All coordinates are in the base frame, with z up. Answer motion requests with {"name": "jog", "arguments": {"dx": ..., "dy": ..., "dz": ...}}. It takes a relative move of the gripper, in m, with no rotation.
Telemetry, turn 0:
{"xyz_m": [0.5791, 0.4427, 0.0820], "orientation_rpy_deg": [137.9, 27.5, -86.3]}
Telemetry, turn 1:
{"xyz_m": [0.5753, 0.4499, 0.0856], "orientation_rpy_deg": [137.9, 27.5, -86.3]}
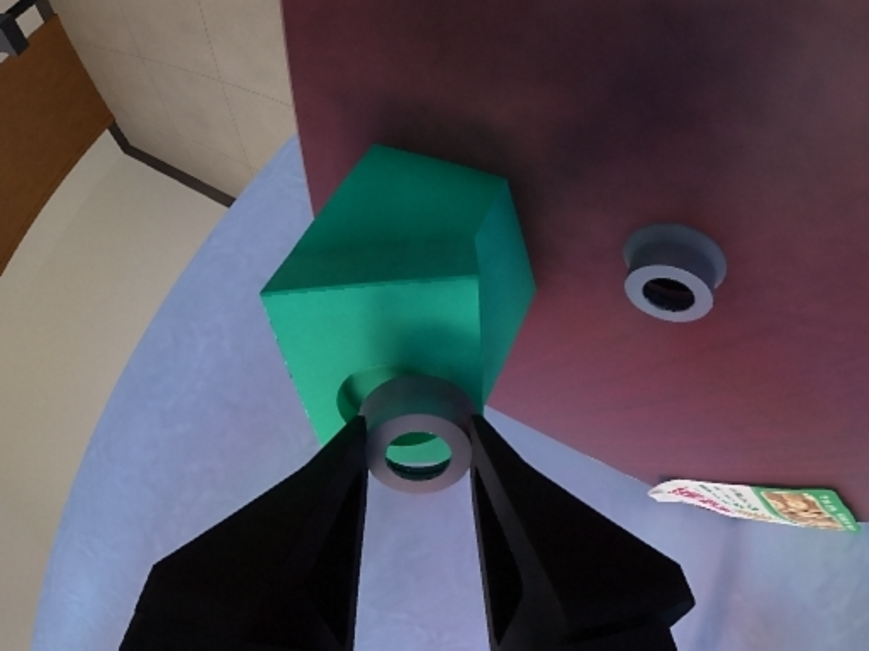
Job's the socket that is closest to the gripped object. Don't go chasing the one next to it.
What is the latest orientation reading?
[137.9, 27.5, -86.3]

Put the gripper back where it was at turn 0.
{"name": "jog", "arguments": {"dx": 0.0038, "dy": -0.0072, "dz": -0.0036}}
